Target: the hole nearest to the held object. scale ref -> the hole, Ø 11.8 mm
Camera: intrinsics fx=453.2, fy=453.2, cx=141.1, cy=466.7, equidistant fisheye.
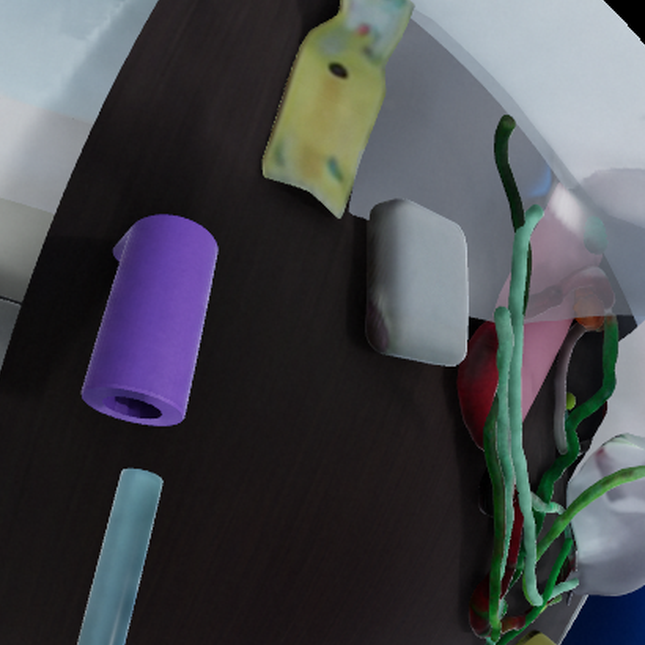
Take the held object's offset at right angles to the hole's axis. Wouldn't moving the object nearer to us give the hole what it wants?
No
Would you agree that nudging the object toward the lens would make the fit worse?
Yes
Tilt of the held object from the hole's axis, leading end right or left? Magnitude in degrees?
Right, 1°
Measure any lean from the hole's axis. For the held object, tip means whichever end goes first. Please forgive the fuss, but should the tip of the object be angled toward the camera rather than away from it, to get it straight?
Yes
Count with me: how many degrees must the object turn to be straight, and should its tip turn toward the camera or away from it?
9 degrees, toward the camera.
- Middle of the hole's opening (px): (132, 408)
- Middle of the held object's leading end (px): (142, 476)
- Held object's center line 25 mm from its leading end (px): (108, 614)
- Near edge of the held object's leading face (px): (144, 470)
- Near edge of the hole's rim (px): (133, 398)
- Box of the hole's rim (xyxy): [101, 396, 162, 418]
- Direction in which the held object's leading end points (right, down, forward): [0.23, -0.92, 0.33]
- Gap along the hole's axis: 12.7 mm
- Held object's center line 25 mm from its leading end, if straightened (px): (111, 613)
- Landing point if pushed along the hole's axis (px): (157, 410)
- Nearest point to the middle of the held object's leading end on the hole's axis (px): (116, 472)
